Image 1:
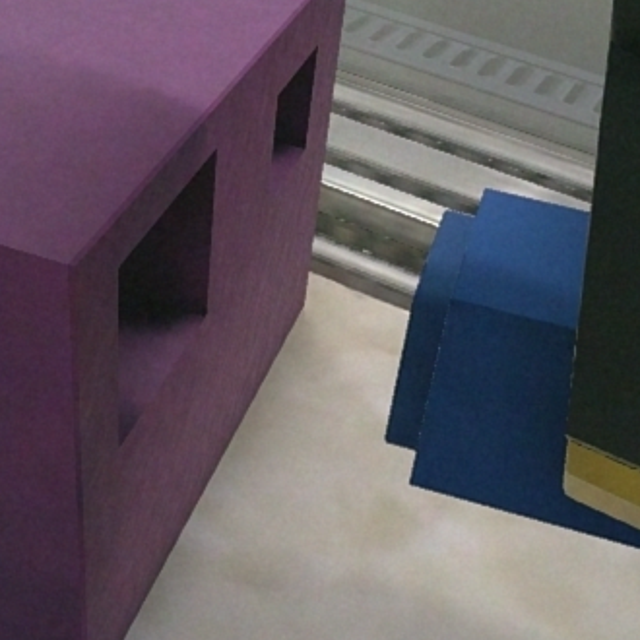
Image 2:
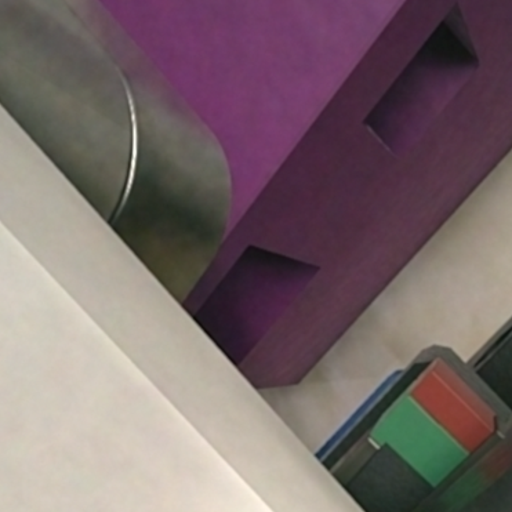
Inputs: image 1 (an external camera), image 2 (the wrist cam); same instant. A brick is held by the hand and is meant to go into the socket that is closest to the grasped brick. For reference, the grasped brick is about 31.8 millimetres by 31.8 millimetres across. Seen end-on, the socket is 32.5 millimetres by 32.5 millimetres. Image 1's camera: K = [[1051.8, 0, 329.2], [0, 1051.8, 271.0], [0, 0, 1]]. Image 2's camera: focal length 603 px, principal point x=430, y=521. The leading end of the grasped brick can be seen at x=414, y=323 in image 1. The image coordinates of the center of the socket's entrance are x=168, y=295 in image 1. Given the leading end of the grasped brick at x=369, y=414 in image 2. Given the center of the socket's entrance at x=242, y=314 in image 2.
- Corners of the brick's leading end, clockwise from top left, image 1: x=447, y=200, x=416, y=345, x=380, y=452, x=412, y=295
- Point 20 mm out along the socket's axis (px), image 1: x=299, y=333
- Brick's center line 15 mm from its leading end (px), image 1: x=518, y=349
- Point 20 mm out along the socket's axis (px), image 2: x=304, y=384
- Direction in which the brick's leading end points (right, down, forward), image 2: [-0.68, -0.73, -0.02]
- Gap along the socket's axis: 35.0 mm
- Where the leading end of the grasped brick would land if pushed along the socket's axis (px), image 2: x=257, y=289
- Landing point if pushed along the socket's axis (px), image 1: x=188, y=258
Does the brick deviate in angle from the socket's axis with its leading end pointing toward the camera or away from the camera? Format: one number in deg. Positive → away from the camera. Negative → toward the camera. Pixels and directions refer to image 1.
-0.8
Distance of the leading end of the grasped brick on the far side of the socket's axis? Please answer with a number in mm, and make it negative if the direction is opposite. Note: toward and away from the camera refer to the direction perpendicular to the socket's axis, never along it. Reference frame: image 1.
4.1
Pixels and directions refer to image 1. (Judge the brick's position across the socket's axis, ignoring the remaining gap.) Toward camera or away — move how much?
4.1 mm toward the camera.
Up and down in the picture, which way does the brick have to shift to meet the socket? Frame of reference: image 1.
Down
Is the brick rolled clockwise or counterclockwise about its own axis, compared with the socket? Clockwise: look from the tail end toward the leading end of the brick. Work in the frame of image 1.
Clockwise
